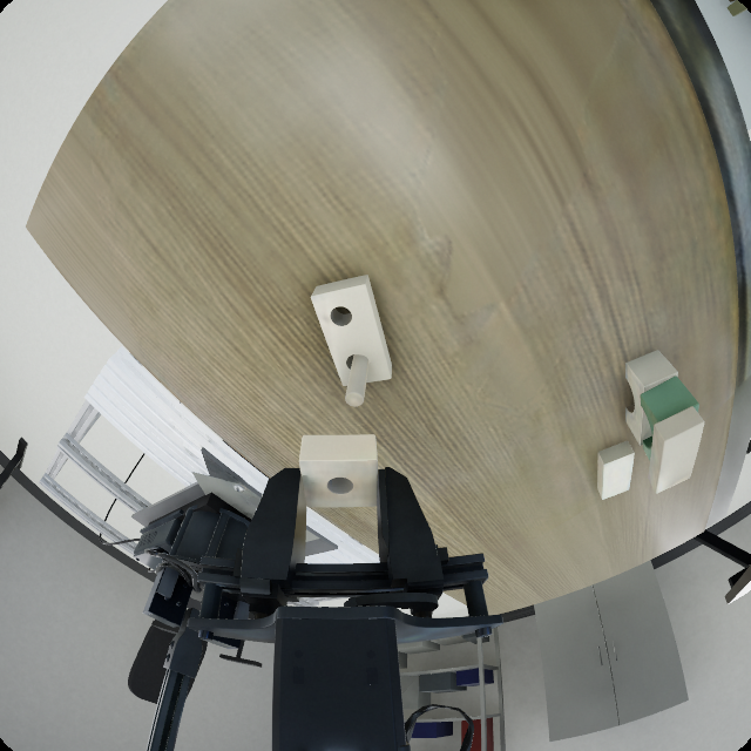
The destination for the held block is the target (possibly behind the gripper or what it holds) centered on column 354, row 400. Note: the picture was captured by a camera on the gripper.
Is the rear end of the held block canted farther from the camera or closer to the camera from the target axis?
closer

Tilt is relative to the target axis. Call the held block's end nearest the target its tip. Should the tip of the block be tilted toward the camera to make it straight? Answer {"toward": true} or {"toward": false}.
{"toward": true}

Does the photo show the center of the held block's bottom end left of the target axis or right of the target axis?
left

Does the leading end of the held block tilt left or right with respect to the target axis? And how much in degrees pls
left, 6°

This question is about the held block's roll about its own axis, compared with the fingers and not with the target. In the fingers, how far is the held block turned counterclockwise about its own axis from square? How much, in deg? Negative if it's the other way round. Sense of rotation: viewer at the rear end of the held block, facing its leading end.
0

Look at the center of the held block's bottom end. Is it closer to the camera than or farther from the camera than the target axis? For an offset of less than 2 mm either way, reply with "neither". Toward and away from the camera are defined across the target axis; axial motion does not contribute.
farther
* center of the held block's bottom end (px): x=340, y=459
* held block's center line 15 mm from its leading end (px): x=339, y=486
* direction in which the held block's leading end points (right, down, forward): [-0.06, -0.53, 0.85]
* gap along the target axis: 33.3 mm
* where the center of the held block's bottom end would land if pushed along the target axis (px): x=349, y=408
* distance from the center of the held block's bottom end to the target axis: 6.2 mm
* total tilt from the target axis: 8°
